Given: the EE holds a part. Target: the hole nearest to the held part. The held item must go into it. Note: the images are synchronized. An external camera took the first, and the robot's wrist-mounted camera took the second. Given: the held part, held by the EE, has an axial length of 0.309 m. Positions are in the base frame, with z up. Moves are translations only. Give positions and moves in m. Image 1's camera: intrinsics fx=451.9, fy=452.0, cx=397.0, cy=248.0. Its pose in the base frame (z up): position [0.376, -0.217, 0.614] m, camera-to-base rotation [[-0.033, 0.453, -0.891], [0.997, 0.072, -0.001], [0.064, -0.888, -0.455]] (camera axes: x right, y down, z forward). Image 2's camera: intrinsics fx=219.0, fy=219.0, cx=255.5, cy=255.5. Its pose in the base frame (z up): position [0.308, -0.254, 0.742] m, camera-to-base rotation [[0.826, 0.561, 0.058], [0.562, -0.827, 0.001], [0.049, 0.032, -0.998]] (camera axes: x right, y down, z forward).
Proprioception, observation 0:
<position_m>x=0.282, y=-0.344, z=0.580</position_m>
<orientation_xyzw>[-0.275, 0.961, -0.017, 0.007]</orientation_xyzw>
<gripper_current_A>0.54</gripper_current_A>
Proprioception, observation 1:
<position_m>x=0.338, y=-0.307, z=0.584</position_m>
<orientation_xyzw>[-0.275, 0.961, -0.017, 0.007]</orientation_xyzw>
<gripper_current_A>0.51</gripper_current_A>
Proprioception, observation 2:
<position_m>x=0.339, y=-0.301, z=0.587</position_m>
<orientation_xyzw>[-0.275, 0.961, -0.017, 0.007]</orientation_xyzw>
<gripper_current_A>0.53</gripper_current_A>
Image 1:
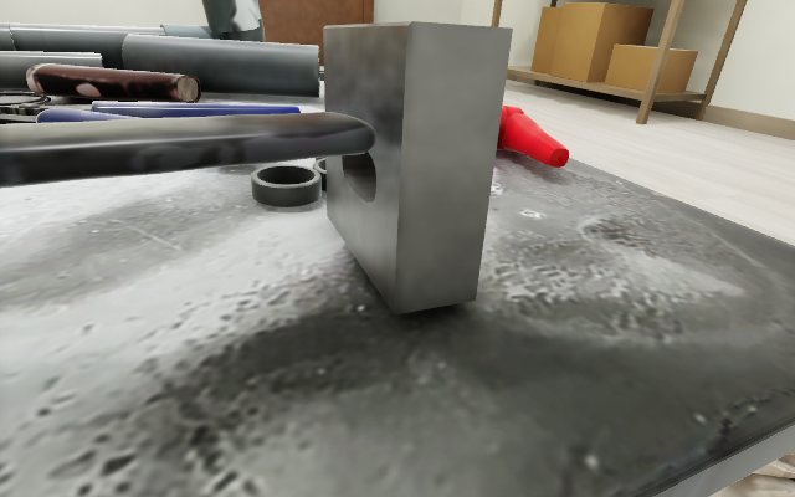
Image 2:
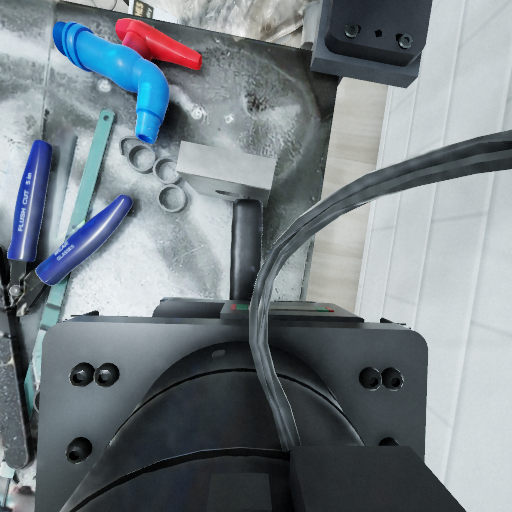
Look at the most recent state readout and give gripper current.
0.53 A
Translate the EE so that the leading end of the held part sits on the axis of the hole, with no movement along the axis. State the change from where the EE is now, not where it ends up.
x=-0.011, y=-0.005, z=-0.011
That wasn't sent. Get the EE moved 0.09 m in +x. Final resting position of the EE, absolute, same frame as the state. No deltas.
x=0.429, y=-0.301, z=0.587
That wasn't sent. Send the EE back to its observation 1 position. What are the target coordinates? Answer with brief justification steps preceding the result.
Now at x=0.339, y=-0.301, z=0.587
Move by x=-0.001, y=-0.006, z=-0.003
x: 0.339 - 0.001 = 0.338
y: -0.301 - 0.006 = -0.307
z: 0.587 - 0.003 = 0.584
Answer: x=0.338, y=-0.307, z=0.584
